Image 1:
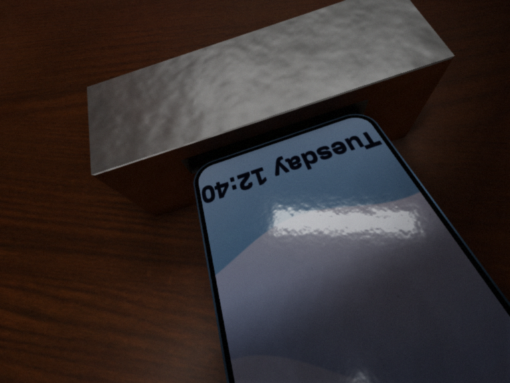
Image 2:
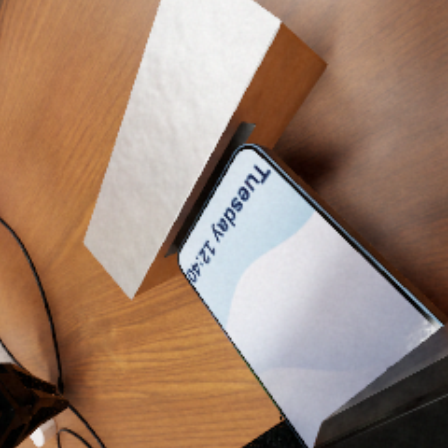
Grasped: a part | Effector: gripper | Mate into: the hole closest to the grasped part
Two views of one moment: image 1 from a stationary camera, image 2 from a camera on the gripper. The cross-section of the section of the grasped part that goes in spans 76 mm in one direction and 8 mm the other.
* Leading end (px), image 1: (278, 144)
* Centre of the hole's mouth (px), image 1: (275, 138)
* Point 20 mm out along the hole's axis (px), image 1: (289, 178)
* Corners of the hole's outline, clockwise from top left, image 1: (180, 160), (368, 98), (362, 118), (191, 174)
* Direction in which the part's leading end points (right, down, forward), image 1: [-0.25, -0.79, 0.56]
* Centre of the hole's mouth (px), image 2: (204, 199)
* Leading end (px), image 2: (208, 205)
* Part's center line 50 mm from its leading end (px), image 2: (277, 287)
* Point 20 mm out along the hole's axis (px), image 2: (233, 227)
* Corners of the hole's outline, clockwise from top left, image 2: (241, 121), (256, 123), (179, 251), (163, 258)
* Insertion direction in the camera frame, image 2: [-0.69, -0.69, 0.21]
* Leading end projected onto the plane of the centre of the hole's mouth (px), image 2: (202, 199)
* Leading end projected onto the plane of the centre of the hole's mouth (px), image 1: (275, 135)
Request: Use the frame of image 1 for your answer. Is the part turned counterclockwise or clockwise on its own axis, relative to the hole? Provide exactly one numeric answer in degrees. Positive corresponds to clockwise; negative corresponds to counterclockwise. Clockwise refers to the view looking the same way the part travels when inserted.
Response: -0.6
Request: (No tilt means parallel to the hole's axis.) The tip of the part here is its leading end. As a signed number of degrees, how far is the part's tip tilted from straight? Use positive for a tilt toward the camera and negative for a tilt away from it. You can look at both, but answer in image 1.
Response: -9.8°
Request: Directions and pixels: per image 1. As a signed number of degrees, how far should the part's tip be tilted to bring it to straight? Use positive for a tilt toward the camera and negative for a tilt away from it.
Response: +9.8°
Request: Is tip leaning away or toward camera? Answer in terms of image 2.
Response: away
